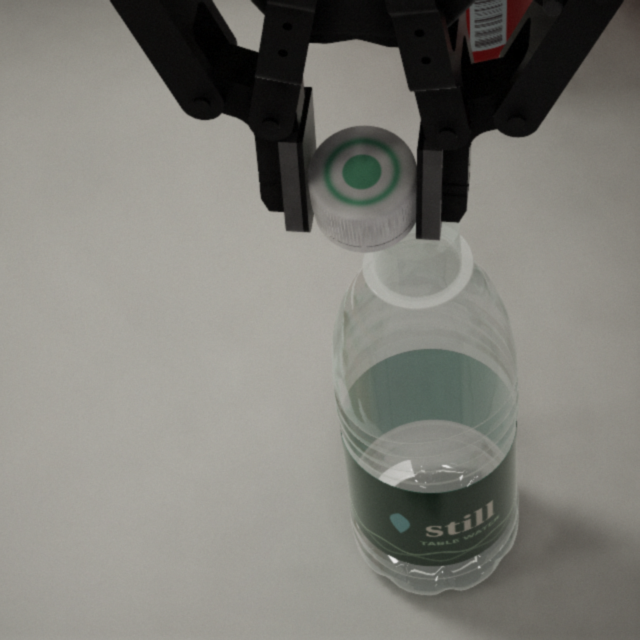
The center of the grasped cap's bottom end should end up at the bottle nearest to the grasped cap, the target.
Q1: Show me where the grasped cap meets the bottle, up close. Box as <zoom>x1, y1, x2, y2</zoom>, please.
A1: <zoom>180, 80, 470, 370</zoom>
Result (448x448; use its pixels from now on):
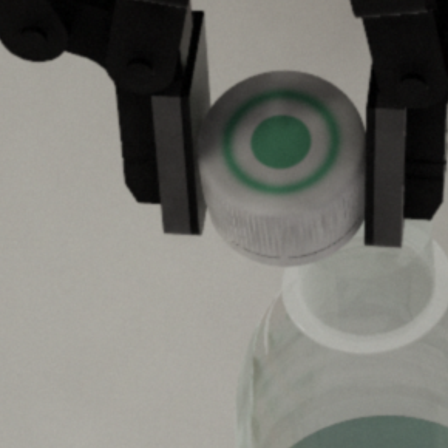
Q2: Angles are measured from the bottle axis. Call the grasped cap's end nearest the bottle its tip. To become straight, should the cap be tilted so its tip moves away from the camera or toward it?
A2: It should be tilted so its tip moves toward the camera.
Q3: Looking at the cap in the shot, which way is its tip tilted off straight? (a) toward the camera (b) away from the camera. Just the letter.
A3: b
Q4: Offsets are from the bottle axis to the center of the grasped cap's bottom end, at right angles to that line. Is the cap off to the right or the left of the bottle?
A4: It's off to the left.
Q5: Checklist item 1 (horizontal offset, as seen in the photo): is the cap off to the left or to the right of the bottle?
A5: Left
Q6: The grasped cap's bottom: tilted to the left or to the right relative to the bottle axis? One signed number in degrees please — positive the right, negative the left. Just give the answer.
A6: 1
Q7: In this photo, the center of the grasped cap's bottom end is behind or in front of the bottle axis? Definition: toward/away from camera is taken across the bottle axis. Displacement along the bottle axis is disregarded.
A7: Behind
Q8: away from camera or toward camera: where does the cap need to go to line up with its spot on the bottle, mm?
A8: toward camera, 3.2 mm
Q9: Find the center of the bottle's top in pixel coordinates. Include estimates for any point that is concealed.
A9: x=363, y=223
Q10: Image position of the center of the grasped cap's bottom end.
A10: x=288, y=193
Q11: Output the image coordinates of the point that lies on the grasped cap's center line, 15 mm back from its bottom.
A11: x=283, y=154
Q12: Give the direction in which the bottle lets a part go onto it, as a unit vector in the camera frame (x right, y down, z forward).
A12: [0.07, 0.57, 0.82]
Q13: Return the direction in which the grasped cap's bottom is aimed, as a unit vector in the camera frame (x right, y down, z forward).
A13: [0.09, 0.42, 0.90]
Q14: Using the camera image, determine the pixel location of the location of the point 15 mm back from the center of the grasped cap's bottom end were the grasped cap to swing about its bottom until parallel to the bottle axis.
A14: x=284, y=141
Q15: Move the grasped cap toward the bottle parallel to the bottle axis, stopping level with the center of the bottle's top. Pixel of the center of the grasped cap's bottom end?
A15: x=290, y=214
